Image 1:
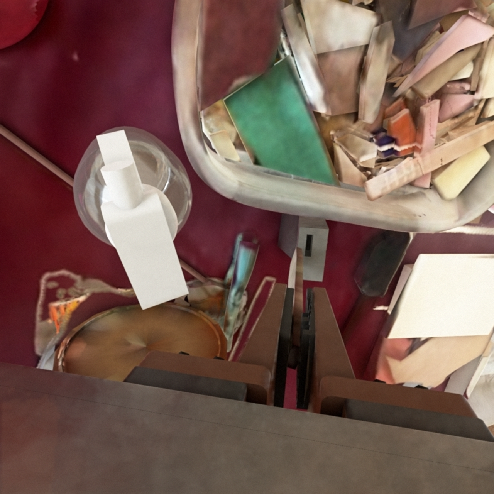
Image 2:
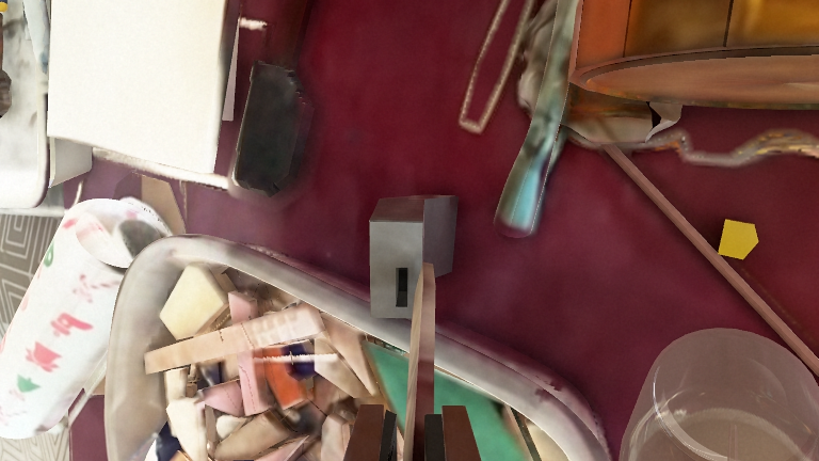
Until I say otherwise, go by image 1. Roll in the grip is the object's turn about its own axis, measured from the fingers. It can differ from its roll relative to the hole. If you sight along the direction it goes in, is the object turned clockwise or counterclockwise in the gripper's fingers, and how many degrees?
Clockwise, 13 degrees
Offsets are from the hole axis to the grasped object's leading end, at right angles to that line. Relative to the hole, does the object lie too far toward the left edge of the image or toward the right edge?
It lies too far toward the left edge.
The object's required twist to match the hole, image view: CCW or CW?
CCW
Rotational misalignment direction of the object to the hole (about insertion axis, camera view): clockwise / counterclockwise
clockwise
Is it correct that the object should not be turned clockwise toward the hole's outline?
Yes
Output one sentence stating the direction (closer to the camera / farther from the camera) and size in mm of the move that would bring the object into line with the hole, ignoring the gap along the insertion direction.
Move it 4.8 mm closer to the camera.
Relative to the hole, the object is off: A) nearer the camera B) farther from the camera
B
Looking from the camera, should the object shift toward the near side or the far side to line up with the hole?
Near side
